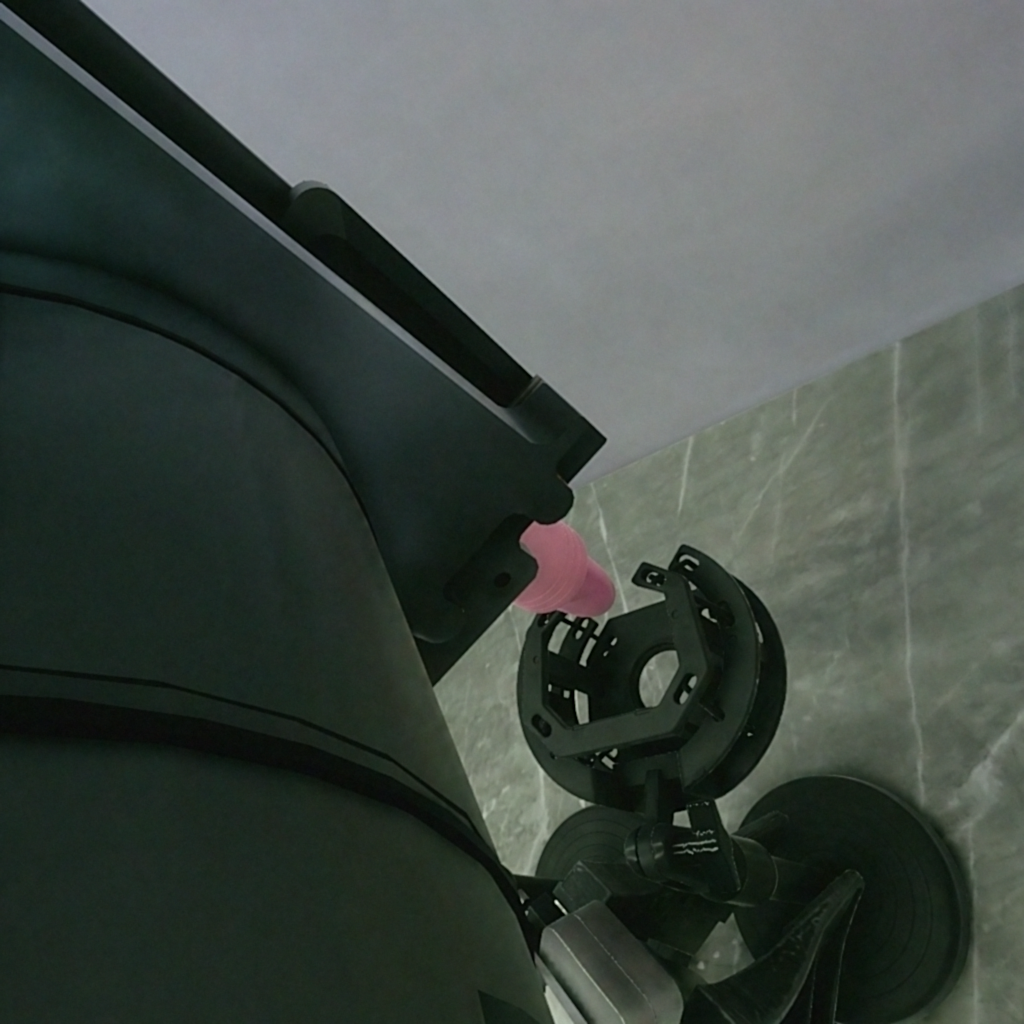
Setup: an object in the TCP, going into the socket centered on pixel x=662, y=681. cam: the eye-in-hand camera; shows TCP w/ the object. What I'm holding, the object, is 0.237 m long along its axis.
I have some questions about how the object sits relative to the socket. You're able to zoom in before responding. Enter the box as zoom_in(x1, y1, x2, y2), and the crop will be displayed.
zoom_in(470, 520, 740, 790)
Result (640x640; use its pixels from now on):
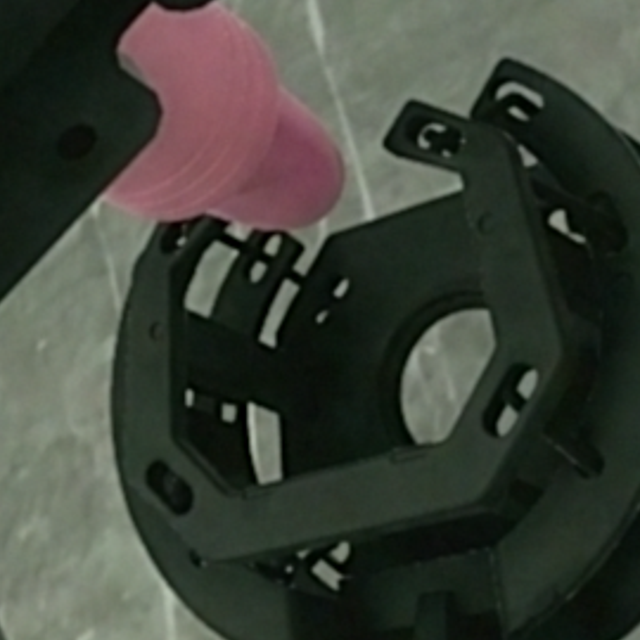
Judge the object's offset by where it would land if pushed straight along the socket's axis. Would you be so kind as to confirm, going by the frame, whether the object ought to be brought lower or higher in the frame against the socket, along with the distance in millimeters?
Lower, 16.2 mm
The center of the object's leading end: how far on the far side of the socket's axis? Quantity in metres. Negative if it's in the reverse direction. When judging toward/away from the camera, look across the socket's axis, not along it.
0.0108
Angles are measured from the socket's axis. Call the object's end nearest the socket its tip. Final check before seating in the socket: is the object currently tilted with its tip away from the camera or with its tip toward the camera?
It is tilted with its tip 7° away from the camera.
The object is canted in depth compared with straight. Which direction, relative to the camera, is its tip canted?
Away from the camera
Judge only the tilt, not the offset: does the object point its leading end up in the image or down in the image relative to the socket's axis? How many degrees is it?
Up, 1°
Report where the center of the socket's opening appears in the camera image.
(455, 382)
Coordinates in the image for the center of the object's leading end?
(302, 182)
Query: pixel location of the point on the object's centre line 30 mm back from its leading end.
(205, 126)
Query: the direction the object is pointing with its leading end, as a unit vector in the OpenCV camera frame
[0.57, 0.36, 0.74]
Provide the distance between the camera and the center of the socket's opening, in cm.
30.5 cm
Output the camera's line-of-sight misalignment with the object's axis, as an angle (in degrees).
33°
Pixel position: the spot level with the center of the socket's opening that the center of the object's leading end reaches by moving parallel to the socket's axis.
(453, 275)
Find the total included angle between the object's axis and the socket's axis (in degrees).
7°
